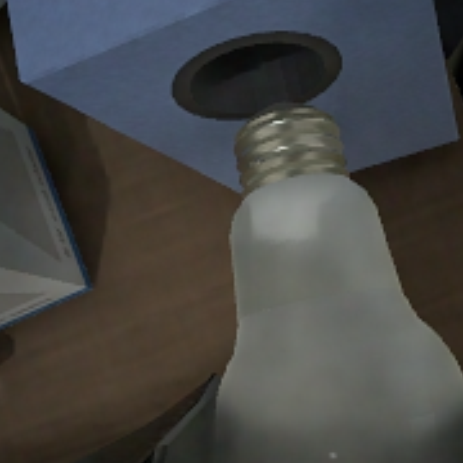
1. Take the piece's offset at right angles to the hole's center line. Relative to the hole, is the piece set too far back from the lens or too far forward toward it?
Too far back from the lens, 12.7 mm.
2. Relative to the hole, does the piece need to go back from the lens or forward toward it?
Forward toward the lens, 12.7 mm.
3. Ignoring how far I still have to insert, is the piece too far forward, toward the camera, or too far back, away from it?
It's too far back.
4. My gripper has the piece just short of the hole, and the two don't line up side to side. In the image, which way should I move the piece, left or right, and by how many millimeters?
Left, 3.7 mm
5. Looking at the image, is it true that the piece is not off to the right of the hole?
No
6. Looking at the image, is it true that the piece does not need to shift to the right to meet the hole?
Yes
